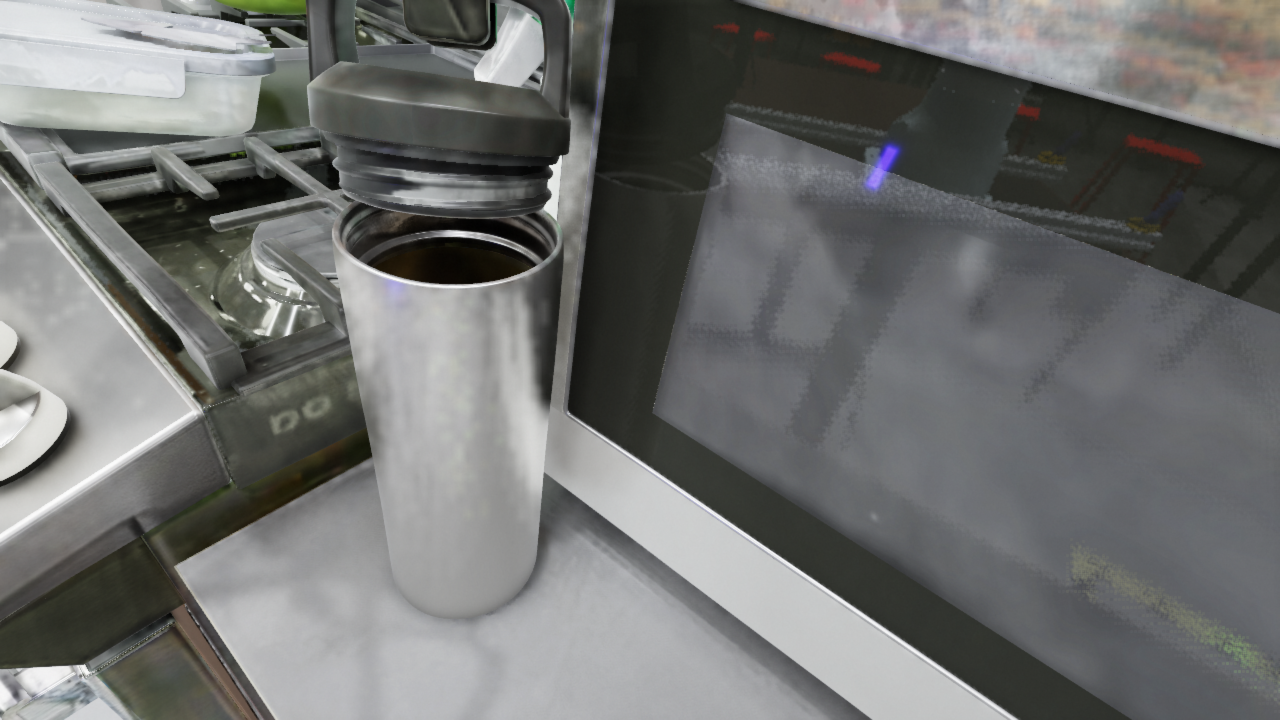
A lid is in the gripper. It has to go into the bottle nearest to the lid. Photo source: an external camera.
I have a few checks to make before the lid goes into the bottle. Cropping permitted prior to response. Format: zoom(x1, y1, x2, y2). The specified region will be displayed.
zoom(260, 0, 630, 370)
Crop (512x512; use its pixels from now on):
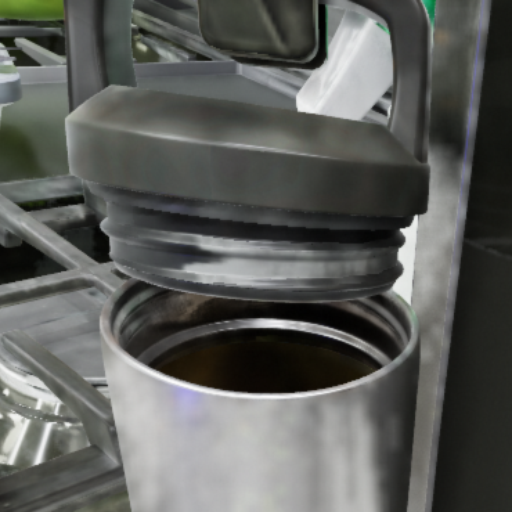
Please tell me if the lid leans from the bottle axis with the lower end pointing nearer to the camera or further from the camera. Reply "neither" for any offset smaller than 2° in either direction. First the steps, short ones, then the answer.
If it were straight, the lid would be seen about 65° from end-on
It's seen about 80° from end-on
Its tail end leans 80 - 65 = 15° further from the camera, so its lower end points nearer to the camera
So: Nearer
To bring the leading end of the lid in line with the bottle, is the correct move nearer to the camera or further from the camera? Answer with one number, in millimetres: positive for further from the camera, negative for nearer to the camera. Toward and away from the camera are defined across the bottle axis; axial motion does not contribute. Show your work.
Lower end at (261, 276), bottle at (267, 315)
Gap along the axis ≈ 9.8 mm
Pushed straight in, it lands at (263, 314)
Its miss has a component of 1.2 px further from the camera
Scale that way ≈ 1.91 px/mm
Offset = 1.2 / 1.91 = 0.6 mm
So: -0.6
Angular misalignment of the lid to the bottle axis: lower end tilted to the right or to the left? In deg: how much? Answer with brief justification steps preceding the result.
Lower end at (261, 276)
30 mm back along its center line: (259, 138)
If it were straight, that would be at (255, 144)
The difference has a component of 4.9 px to the right
At about 4.85 px/mm, that's 4.9 / 4.85 = 1.0 mm
Its tail end leans asin(1.0 / 30) = 2° that way, so its lower end points to the left
So: 2° left
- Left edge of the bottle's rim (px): (106, 311)
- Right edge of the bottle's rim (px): (411, 318)
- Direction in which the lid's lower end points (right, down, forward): [-0.12, 0.91, 0.41]
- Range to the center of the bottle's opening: 20.8 cm
